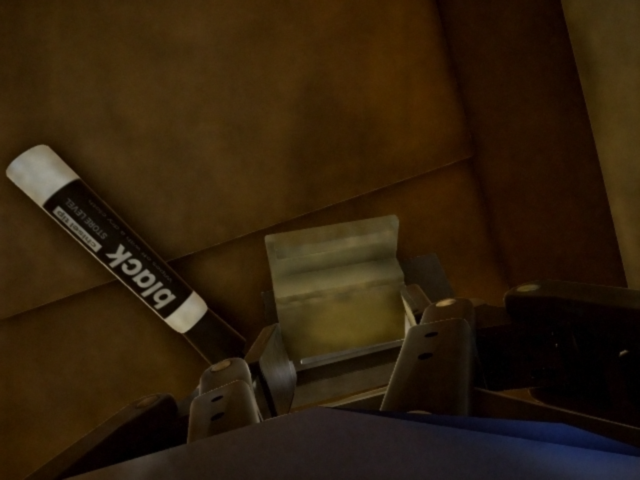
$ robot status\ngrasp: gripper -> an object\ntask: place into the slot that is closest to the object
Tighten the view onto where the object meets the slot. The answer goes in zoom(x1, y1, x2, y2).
zoom(220, 200, 470, 450)
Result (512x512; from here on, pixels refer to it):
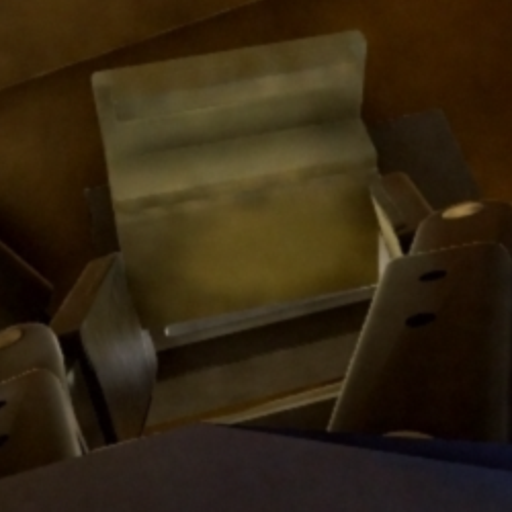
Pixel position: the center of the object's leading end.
[247, 265]
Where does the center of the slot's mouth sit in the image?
[269, 257]
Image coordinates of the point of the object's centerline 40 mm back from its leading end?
[241, 101]
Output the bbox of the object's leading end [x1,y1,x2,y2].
[121, 203, 380, 334]
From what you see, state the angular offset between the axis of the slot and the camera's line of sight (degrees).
24°
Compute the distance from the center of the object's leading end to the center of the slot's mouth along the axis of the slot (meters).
0.0093 m
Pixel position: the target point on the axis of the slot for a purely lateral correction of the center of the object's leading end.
[269, 236]
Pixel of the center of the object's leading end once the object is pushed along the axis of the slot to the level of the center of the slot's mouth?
[247, 285]
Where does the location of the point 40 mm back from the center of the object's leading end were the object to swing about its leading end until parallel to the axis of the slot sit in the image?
[242, 150]
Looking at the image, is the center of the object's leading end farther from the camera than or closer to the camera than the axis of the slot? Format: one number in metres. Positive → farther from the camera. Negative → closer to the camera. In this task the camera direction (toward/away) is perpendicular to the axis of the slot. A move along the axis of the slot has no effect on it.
-0.0056
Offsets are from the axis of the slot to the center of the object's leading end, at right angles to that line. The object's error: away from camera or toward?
Toward the camera.
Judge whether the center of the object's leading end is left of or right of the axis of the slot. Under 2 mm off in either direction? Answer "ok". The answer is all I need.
Left
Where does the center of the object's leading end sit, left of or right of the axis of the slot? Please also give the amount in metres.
Left, 0.0041 m
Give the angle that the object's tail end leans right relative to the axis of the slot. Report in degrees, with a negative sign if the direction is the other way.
0
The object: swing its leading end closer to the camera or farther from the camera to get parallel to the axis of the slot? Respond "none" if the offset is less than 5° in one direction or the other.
Farther
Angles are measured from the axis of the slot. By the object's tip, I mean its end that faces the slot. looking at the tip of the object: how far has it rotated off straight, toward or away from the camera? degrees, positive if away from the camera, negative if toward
-13°
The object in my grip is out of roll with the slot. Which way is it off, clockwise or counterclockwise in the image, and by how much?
Clockwise, by 2°.
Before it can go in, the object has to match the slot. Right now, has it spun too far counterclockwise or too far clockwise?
clockwise
